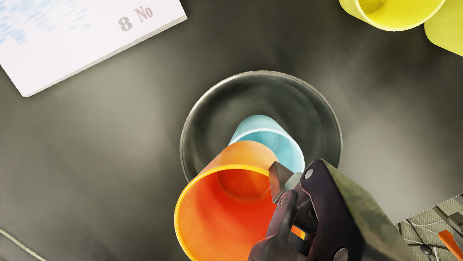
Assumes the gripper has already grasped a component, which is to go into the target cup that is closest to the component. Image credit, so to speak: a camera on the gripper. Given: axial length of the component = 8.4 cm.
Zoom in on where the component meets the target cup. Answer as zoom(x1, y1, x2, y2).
zoom(130, 11, 380, 261)
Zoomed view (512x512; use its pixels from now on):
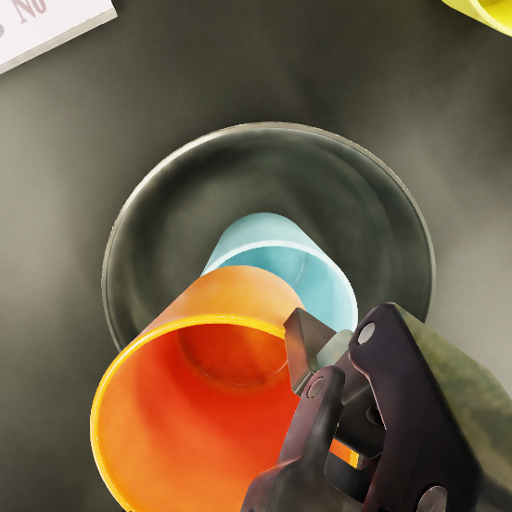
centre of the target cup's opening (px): (272, 320)
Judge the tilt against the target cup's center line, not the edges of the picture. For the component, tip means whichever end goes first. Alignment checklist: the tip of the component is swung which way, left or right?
right
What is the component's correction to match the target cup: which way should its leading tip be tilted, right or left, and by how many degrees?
Left, 5 degrees
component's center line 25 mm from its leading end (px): (236, 353)
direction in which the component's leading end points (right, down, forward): [0.11, -0.27, 0.96]
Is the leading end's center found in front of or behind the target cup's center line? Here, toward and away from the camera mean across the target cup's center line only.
in front
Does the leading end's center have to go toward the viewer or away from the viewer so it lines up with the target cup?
away
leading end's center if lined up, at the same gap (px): (277, 353)
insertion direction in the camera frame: [0.03, -0.33, 0.94]
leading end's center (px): (240, 327)
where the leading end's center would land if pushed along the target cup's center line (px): (239, 297)
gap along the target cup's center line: 30.4 mm
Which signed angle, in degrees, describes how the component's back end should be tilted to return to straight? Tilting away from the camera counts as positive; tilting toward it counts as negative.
+4°
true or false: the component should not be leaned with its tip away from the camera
true
